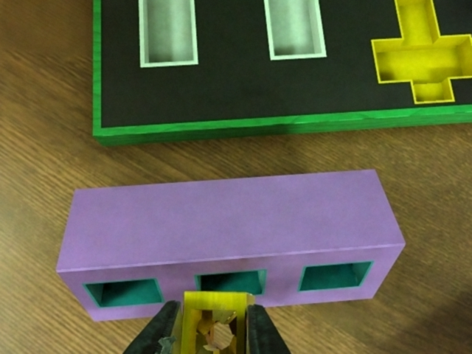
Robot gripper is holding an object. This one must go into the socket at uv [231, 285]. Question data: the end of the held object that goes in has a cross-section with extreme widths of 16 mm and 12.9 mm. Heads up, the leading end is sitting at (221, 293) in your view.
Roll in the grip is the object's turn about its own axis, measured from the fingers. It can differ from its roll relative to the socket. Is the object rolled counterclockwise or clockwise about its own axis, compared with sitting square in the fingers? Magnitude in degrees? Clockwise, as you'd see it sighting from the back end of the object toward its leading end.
Counterclockwise, 12°
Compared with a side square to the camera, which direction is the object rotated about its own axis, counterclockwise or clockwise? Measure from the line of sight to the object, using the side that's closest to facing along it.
Counterclockwise
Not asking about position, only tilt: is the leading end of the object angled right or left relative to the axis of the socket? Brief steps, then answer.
Leading end at (221, 293)
10 mm back along its center line: (219, 334)
If it were straight, that would be at (223, 332)
The difference has a component of 4.2 px left
At about 4.02 px/mm, that's 4.2 / 4.02 = 1.0 mm
Its back end leans asin(1.0 / 10) = 6° that way, so its leading end points right
=> Right
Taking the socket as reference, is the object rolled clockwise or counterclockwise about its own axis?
Counterclockwise
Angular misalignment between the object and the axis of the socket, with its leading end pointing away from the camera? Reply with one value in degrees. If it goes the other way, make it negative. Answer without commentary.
-21
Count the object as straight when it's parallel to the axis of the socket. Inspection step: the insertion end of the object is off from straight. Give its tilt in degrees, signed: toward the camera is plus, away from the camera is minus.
21°
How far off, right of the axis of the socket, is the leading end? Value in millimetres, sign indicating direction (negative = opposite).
-3.0
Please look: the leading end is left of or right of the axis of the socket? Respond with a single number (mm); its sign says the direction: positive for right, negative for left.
-3.0
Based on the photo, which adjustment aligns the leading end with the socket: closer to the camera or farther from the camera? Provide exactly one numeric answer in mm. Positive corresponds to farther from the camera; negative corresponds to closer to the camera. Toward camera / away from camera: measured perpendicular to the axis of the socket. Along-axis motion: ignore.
13.6
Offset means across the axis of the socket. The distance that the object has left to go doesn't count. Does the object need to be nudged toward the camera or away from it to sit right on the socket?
Away from it
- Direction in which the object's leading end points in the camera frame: [0.03, -0.94, 0.34]
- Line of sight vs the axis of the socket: 65°
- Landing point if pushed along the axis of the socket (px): (219, 264)
